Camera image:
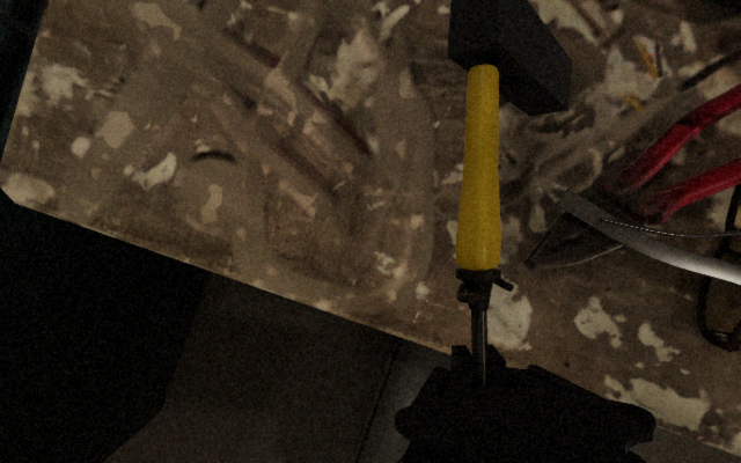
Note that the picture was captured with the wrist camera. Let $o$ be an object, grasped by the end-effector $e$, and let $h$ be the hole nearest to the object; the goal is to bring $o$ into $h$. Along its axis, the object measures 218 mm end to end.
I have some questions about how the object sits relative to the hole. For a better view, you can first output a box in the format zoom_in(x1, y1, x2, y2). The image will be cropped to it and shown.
zoom_in(400, 50, 590, 240)
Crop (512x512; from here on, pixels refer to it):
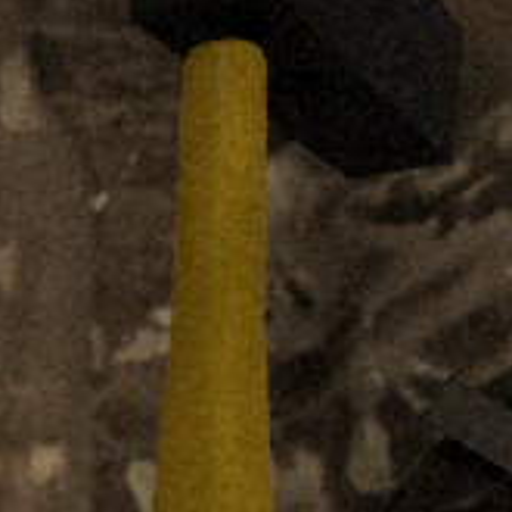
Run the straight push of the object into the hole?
No. Swing the object's rear end 3° to the left and 4° toward the viewer, pivoting on its leading end. Then guide it straight in.
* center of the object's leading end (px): x=225, y=52
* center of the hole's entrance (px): x=227, y=28
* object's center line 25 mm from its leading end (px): x=222, y=197
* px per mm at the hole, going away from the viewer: 2.6
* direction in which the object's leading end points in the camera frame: [0.00, -1.00, -0.07]
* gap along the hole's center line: 4.1 mm
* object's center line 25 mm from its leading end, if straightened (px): x=215, y=195
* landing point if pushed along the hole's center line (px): x=227, y=29
